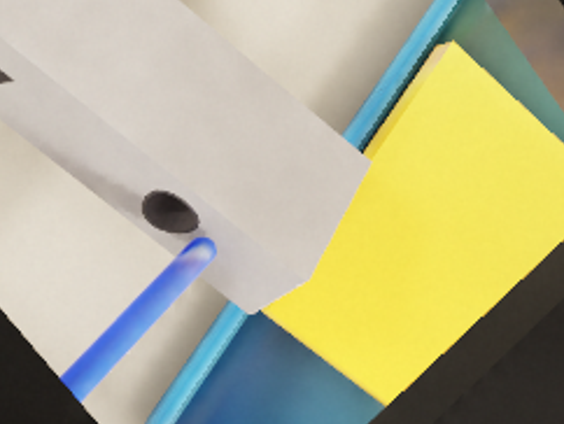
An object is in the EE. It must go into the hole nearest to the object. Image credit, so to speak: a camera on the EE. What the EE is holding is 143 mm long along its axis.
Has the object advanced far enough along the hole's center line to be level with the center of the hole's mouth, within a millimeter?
yes

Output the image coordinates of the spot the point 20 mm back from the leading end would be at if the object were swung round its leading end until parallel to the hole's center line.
(161, 317)

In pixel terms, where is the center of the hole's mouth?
(168, 214)

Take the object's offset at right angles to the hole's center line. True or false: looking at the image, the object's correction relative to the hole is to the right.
False

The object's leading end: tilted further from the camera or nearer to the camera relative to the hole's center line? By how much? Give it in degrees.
9 degrees further

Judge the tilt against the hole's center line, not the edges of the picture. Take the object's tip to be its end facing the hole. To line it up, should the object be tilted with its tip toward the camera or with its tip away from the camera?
Tilt it 9° with its tip toward the camera.

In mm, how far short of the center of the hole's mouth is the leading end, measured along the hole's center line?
0.5 mm

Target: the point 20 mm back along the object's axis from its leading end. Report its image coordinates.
(153, 301)

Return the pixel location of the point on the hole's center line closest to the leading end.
(167, 215)

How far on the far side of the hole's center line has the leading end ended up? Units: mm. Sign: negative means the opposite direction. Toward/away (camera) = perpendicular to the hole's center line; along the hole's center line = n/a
1.3

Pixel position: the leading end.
(206, 244)

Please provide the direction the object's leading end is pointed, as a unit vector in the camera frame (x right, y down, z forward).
[0.54, -0.58, 0.61]

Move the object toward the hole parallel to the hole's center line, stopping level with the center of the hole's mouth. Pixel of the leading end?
(207, 242)

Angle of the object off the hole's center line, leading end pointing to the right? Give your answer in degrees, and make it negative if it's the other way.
9

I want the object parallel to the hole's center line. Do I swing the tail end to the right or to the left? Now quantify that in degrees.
9 degrees right
